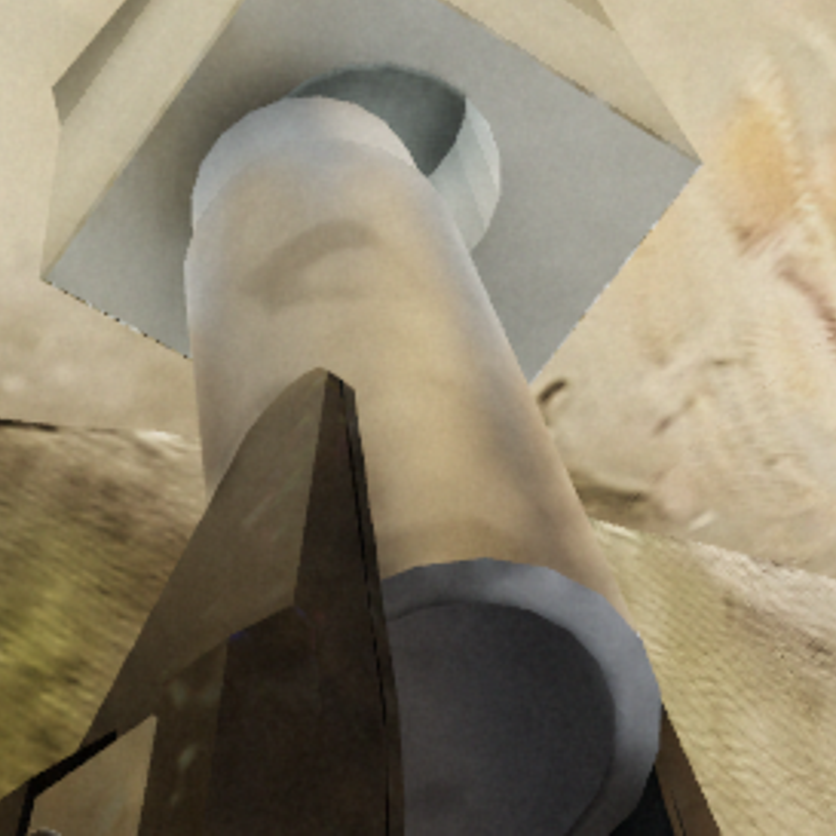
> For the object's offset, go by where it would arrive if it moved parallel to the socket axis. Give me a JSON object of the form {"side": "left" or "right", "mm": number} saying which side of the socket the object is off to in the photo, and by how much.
{"side": "left", "mm": 7.0}

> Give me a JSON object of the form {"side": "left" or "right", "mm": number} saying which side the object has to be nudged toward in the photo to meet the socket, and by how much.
{"side": "right", "mm": 7.0}

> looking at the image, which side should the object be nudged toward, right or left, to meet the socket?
right

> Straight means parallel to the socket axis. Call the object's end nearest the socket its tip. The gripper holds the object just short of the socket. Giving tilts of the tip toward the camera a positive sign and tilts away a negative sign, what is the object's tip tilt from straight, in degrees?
-2°

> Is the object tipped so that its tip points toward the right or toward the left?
Its tip points toward the left.

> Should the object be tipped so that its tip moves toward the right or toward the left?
Its tip should move toward the right.
